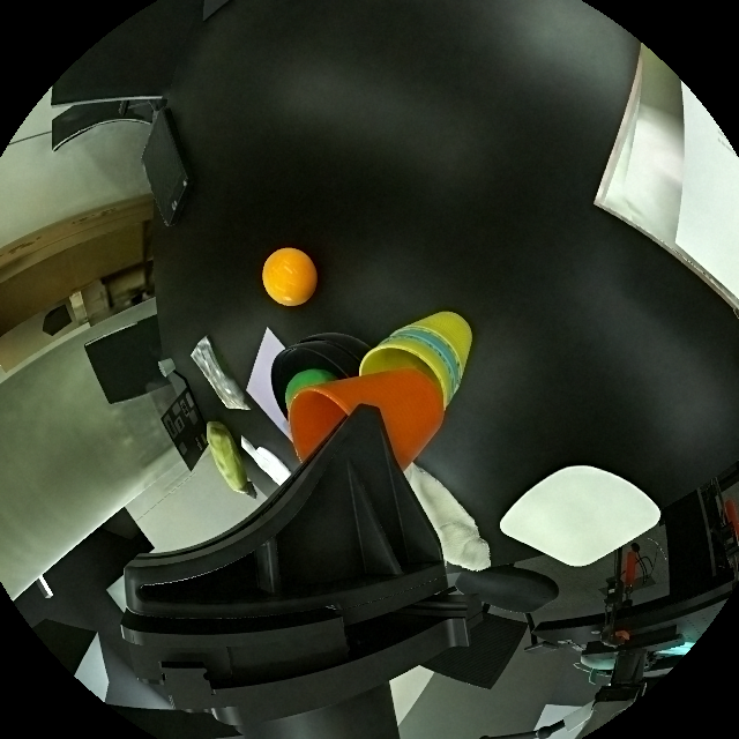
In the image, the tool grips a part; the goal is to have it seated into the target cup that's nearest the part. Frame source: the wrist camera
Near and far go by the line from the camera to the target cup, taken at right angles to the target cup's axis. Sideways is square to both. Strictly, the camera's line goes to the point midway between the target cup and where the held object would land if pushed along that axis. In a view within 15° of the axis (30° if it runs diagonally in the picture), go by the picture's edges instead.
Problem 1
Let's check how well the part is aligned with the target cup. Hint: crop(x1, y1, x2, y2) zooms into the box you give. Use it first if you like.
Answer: crop(340, 300, 540, 500)
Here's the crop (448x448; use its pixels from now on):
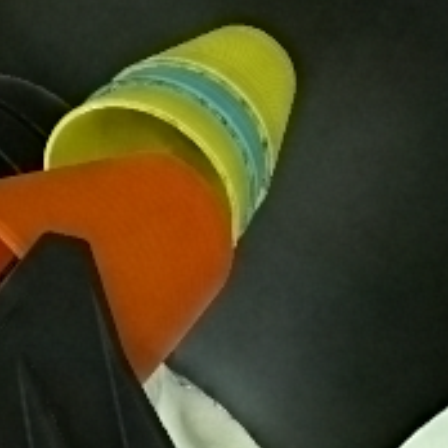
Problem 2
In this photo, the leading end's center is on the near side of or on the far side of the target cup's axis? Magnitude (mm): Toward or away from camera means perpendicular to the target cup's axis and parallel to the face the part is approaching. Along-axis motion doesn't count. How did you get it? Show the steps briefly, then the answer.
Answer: Leading end at (164, 229), target cup at (134, 201)
Gap along the axis ≈ 11.5 mm
Pushed straight in, it lands at (178, 211)
Its miss has a component of 20.4 px to the near side
Scale that way ≈ 2.12 px/mm
Offset = 20.4 / 2.12 = 9.6 mm
Answer: near side, 9.6 mm
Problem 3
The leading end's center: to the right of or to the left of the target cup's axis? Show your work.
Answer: Leading end at (164, 229), target cup at (134, 201)
Gap along the axis ≈ 11.5 mm
Pushed straight in, it lands at (178, 211)
Its miss has a component of 39.7 px right
Scale that way ≈ 2.85 px/mm
Offset = 39.7 / 2.85 = 13.9 mm
Answer: right
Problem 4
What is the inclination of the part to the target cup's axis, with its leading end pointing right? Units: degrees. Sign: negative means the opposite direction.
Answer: +14
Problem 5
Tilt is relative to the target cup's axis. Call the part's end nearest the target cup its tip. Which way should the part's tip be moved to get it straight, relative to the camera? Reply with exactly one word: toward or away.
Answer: toward
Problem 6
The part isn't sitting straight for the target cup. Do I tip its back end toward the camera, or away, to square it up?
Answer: Away
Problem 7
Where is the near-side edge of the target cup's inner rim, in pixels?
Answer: (187, 135)
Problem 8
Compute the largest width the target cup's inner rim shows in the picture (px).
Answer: 205 px
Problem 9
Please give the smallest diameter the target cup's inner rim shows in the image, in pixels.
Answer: 151 px
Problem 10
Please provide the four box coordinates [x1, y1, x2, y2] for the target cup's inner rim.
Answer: [49, 106, 230, 284]
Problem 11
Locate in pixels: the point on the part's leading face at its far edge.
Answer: (124, 272)
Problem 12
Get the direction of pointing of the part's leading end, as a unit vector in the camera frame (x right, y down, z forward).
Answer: [0.68, -0.27, 0.69]
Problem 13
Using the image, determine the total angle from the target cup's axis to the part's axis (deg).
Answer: 14°
